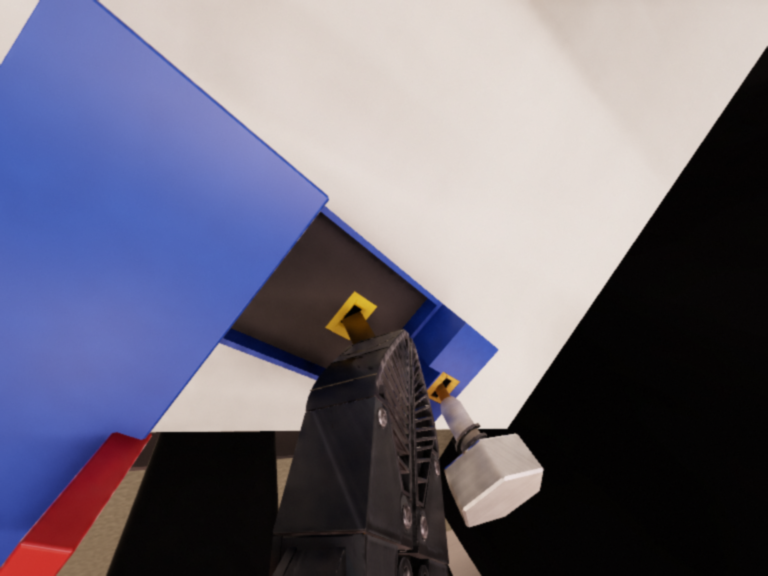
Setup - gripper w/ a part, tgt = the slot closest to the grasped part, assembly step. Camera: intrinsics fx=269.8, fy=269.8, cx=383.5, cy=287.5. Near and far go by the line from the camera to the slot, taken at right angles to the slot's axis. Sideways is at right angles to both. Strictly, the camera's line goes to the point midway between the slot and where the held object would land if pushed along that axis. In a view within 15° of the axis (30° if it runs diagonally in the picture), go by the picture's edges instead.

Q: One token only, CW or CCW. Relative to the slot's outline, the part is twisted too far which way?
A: CW
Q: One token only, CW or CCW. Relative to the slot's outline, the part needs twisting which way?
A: CCW
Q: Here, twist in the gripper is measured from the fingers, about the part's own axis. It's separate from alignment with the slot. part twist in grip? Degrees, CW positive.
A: +14°
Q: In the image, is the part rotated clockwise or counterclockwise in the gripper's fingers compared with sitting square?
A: clockwise
